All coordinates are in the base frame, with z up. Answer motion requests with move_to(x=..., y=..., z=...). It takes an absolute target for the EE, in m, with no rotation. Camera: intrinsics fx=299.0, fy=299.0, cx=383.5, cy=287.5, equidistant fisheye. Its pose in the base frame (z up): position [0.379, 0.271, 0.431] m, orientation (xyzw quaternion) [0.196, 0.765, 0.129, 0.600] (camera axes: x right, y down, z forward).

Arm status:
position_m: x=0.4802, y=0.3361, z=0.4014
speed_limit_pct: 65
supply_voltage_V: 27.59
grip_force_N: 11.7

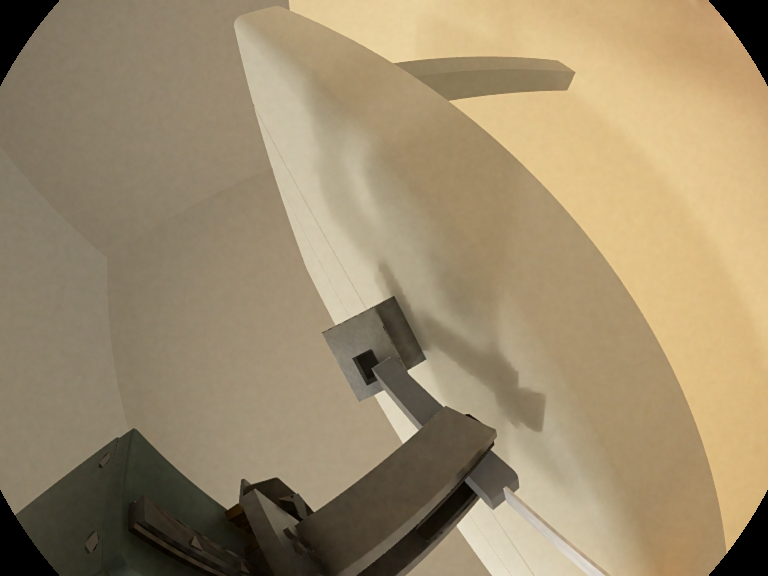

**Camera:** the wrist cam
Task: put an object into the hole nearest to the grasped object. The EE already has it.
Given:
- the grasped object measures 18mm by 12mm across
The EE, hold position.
move_to(x=0.4802, y=0.3361, z=0.4014)

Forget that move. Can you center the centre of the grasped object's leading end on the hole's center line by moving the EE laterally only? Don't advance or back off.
move_to(x=0.4819, y=0.3315, z=0.4088)
